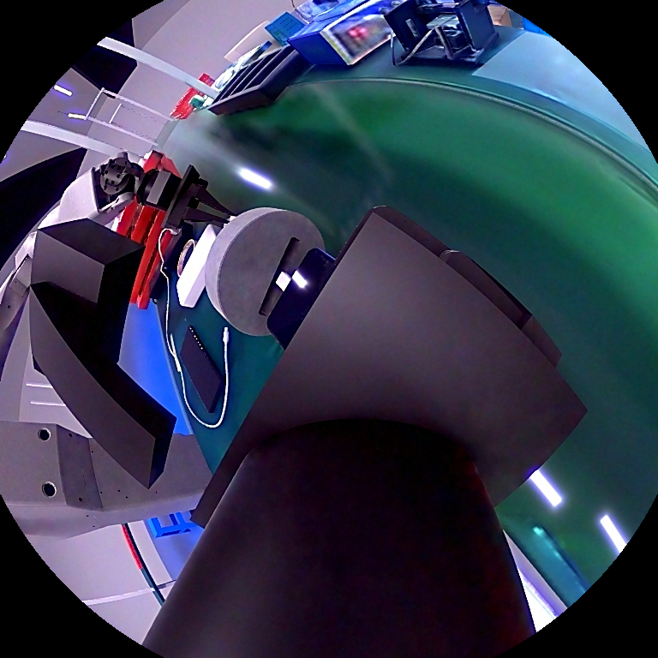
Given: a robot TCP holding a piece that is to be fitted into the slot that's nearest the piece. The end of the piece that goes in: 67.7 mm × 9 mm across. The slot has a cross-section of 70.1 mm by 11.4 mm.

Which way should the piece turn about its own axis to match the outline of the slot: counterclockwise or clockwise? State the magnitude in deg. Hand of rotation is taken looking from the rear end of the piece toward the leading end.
0°
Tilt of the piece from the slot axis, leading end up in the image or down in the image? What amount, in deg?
up, 11°
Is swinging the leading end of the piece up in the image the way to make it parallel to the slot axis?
no
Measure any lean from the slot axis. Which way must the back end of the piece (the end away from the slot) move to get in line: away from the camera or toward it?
Away from the camera
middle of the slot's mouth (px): [279, 277]
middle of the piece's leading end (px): [280, 277]
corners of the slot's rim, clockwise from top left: [292, 236], [301, 241], [267, 316], [257, 314]
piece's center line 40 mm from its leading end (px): [306, 302]
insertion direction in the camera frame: [-0.70, -0.44, 0.56]
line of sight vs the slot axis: 40°
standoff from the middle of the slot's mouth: 0.24 cm
